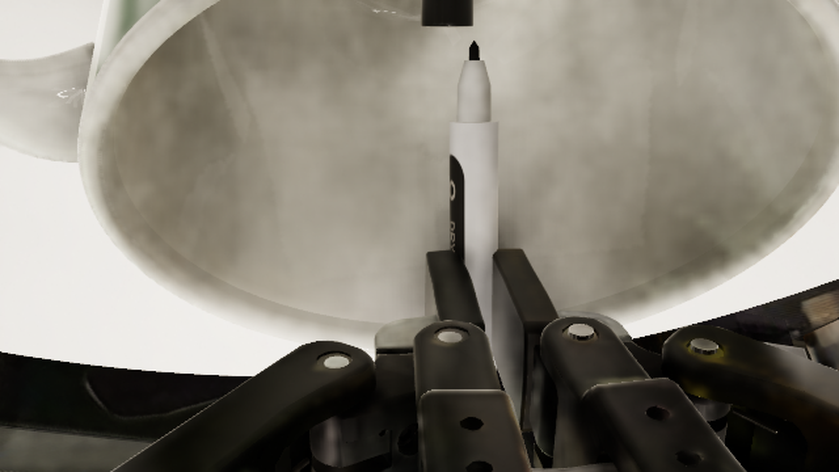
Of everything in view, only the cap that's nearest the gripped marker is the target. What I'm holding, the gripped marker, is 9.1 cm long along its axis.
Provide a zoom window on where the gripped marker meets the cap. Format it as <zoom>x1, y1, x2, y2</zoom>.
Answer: <zoom>380, 10, 570, 200</zoom>
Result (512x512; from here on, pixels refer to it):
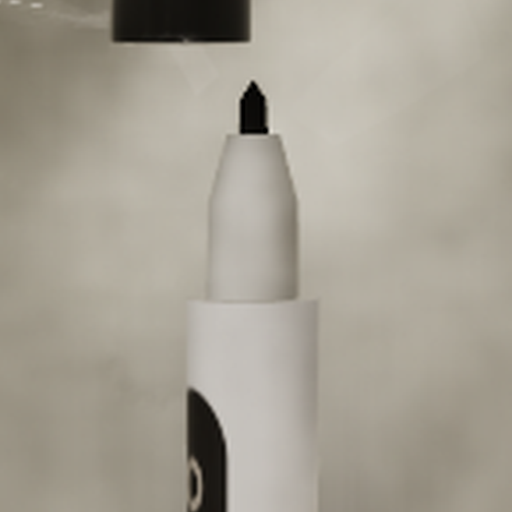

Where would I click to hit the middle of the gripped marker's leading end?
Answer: (253, 78)

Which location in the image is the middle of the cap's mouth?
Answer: (180, 43)

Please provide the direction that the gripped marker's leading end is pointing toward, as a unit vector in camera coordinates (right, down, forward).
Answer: [-0.01, -0.98, -0.22]

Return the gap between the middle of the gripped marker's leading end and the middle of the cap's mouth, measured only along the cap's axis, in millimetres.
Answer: 2.5 mm

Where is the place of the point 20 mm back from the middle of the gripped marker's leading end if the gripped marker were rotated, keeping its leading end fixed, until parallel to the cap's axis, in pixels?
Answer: (249, 350)

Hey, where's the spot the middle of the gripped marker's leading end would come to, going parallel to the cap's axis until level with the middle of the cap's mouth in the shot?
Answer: (253, 43)

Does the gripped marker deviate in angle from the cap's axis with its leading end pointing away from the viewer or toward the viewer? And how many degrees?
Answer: away, 0.9°

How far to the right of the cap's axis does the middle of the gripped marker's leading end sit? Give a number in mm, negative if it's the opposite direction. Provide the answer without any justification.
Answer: 5.3

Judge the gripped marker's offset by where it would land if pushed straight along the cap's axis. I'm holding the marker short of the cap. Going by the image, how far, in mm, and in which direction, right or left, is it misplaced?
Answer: 5.3 mm, right

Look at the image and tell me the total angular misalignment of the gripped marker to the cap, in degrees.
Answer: 1.0°
